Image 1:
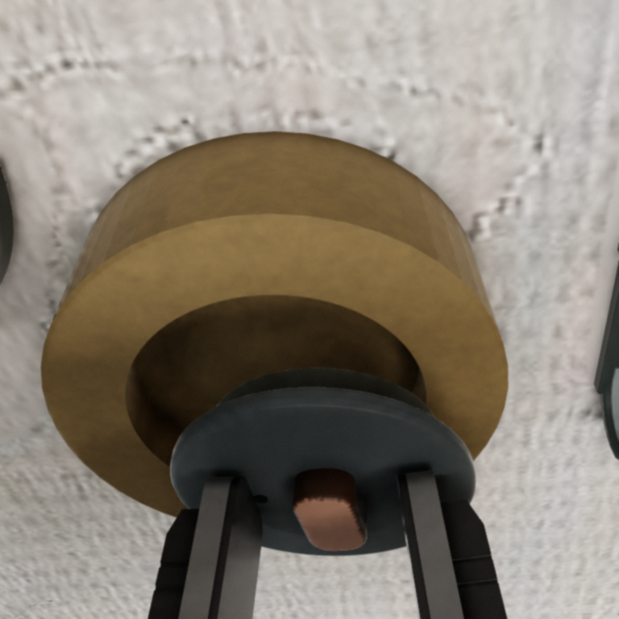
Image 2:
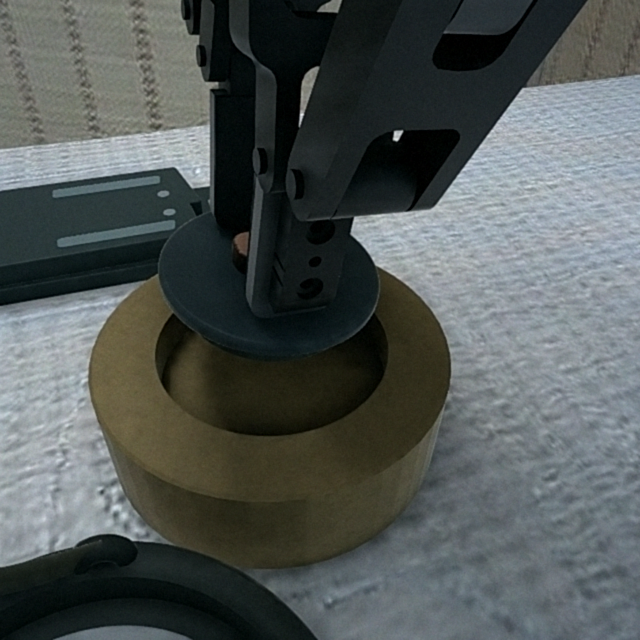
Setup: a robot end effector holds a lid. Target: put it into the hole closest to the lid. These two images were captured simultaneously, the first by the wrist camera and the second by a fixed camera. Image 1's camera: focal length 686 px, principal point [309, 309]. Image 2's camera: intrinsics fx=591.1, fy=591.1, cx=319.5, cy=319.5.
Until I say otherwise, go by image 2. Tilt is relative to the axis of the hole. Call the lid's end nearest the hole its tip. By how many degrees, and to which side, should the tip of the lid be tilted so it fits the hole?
6.8° to the right

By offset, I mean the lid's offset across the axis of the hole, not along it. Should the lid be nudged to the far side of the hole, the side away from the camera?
No

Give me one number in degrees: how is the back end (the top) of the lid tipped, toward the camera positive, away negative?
+2.8°

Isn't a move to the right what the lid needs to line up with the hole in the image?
Yes

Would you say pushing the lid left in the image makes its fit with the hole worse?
Yes
